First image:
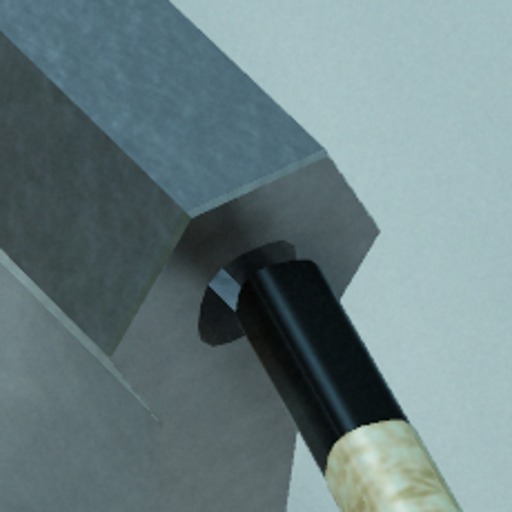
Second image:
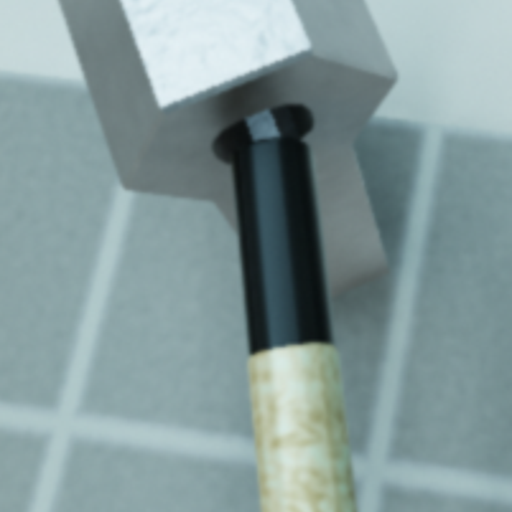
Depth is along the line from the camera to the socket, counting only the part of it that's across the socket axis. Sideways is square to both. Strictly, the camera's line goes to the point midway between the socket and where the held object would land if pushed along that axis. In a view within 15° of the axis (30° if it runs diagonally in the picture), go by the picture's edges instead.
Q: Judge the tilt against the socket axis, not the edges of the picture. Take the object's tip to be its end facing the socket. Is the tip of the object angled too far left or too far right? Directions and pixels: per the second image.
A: Too far right
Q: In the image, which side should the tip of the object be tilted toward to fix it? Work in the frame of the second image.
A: Left
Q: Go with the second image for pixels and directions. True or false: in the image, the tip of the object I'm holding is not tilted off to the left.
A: True
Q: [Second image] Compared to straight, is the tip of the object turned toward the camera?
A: Yes
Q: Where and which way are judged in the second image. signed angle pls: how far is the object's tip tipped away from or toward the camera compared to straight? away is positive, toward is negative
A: -2°
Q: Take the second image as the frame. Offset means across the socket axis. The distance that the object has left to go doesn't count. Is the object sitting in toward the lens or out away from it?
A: in
